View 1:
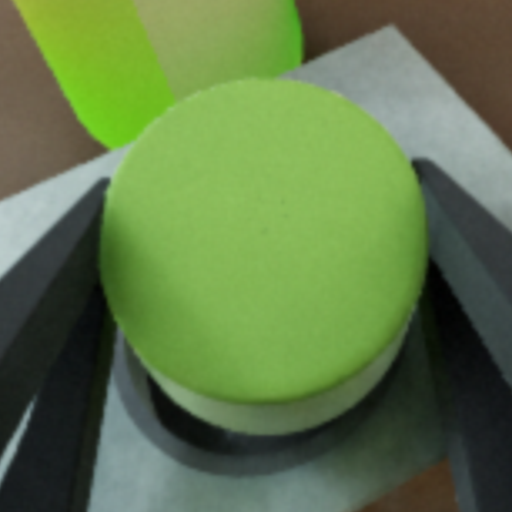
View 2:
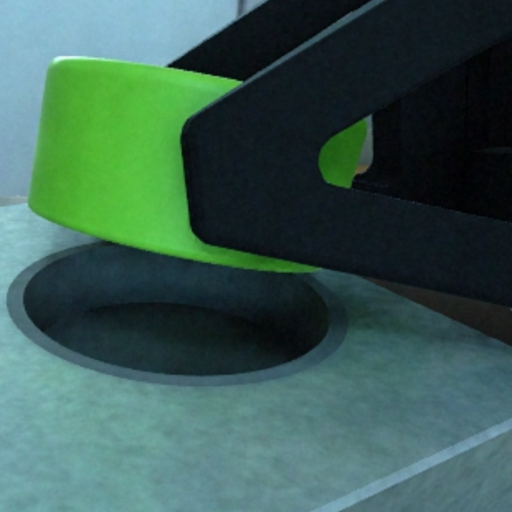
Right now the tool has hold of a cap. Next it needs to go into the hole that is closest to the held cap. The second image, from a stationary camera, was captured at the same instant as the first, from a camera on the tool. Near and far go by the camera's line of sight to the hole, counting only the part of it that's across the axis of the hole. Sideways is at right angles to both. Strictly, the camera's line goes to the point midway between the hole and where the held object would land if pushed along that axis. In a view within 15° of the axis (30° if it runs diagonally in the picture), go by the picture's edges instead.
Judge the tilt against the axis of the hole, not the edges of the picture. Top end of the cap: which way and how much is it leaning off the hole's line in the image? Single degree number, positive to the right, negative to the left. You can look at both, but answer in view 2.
7°
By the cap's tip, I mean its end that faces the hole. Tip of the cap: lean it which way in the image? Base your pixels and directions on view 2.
Right
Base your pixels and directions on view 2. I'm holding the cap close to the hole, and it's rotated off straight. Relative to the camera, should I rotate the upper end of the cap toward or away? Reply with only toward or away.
toward
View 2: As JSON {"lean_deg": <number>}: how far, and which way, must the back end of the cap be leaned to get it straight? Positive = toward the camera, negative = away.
{"lean_deg": 13}
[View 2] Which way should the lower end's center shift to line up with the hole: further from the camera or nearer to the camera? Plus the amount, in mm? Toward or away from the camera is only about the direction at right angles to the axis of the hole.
Nearer, 4.0 mm
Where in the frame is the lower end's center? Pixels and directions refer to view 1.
(268, 267)
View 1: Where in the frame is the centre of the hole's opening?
(256, 295)
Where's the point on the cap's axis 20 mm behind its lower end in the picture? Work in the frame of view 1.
(262, 217)
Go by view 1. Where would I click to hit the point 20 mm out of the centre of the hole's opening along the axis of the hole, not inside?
(228, 232)
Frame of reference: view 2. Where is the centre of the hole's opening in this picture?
(174, 297)
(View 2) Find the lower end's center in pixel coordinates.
(174, 234)
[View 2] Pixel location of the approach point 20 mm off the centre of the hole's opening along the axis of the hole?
(186, 173)
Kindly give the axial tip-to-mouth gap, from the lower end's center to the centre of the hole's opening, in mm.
9.2 mm
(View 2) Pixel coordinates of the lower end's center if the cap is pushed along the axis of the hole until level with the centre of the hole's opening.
(170, 286)
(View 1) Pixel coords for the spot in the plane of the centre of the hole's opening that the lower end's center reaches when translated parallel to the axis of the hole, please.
(279, 294)
